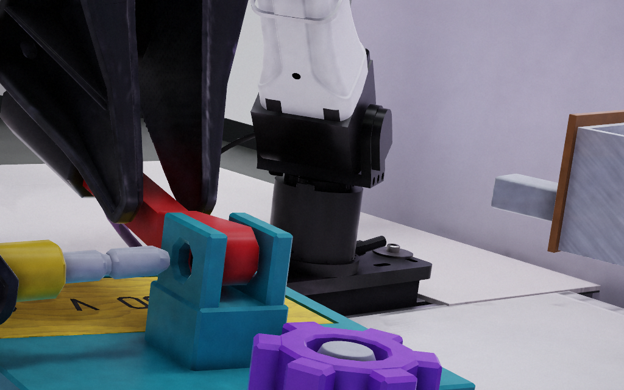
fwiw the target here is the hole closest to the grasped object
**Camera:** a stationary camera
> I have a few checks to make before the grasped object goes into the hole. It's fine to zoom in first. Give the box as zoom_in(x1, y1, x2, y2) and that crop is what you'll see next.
zoom_in(70, 160, 230, 320)
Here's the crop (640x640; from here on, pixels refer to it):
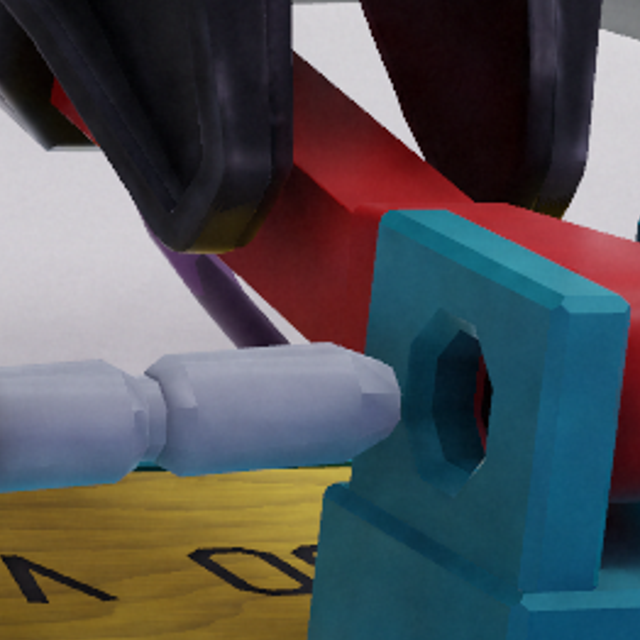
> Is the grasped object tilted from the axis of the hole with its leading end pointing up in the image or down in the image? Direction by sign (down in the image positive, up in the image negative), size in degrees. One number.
-3
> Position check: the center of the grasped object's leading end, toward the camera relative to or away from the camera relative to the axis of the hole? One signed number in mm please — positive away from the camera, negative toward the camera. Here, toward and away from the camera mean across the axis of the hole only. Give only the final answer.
+2.9
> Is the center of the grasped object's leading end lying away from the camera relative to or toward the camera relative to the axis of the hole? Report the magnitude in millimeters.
away, 2.9 mm
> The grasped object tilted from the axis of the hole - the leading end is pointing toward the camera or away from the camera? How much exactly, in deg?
toward, 1°
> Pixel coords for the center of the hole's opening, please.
[449, 402]
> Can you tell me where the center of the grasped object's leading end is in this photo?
[387, 398]
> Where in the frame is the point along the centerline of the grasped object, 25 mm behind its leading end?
[60, 424]
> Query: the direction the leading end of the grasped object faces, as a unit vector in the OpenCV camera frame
[0.85, -0.05, 0.53]
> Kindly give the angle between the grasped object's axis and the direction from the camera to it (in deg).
64°
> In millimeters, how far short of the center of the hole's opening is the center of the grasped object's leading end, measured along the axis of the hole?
3.5 mm
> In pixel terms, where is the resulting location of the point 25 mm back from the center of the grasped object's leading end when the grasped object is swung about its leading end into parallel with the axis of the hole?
[61, 403]
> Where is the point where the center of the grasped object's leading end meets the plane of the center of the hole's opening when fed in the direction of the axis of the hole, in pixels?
[430, 397]
